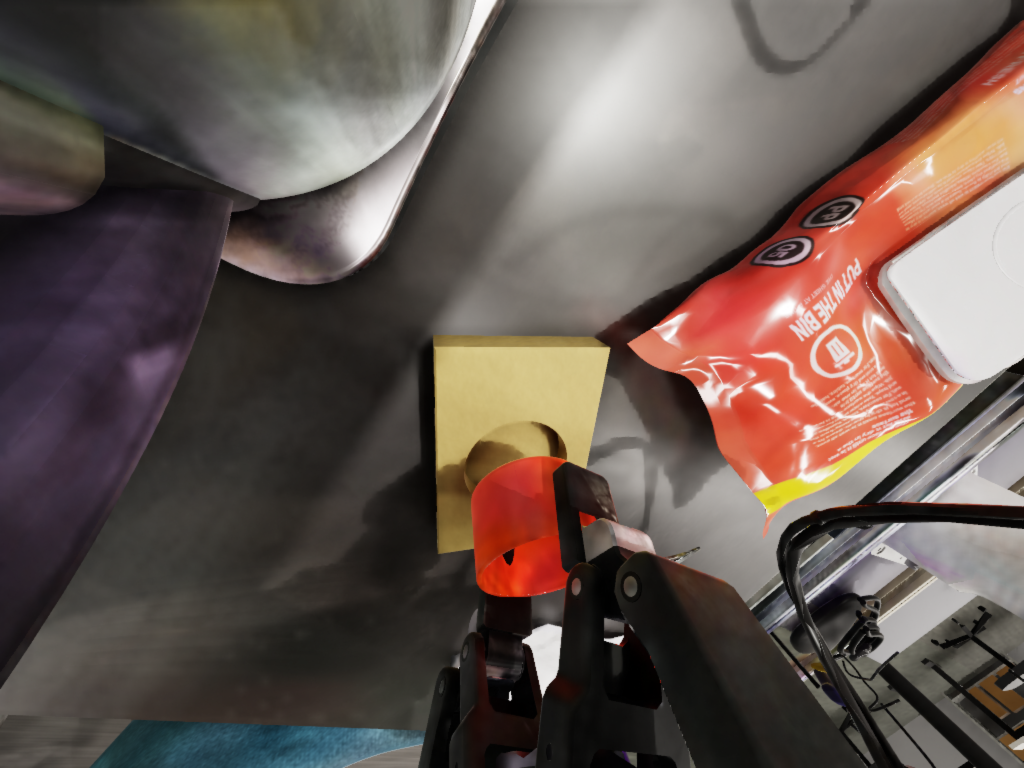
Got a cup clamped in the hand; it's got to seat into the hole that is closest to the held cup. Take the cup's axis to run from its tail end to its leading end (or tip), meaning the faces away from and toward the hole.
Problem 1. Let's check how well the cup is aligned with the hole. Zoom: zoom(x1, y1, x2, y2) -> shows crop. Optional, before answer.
zoom(430, 350, 640, 560)
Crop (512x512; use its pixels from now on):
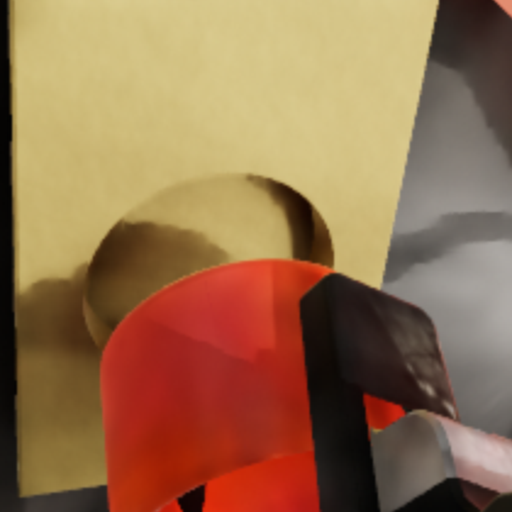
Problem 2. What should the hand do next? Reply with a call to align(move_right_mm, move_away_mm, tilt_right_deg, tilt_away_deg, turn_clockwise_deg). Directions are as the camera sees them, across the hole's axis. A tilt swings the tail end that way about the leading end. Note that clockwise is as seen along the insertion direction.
align(-0.3, 0.0, 7, -13, 0)
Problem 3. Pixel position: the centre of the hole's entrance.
(212,285)
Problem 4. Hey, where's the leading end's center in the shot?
(235,339)
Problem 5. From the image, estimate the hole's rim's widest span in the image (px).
260 px
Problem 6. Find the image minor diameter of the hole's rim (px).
201 px
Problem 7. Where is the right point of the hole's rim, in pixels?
(330,236)
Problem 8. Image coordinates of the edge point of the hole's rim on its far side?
(247,372)
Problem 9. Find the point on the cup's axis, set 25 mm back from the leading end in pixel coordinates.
(270,473)
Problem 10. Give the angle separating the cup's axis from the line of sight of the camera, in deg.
58°
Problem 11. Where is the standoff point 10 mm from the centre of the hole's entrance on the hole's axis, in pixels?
(225,318)
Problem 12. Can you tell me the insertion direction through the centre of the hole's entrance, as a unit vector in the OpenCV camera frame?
[-0.23, -0.40, 0.89]
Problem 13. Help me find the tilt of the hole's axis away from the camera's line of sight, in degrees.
41°
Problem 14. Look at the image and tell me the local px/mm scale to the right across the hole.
4.9
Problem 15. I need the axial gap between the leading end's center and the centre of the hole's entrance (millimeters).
16 mm
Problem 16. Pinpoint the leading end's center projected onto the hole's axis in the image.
(234,340)
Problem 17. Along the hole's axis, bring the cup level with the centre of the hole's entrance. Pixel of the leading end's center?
(214,285)
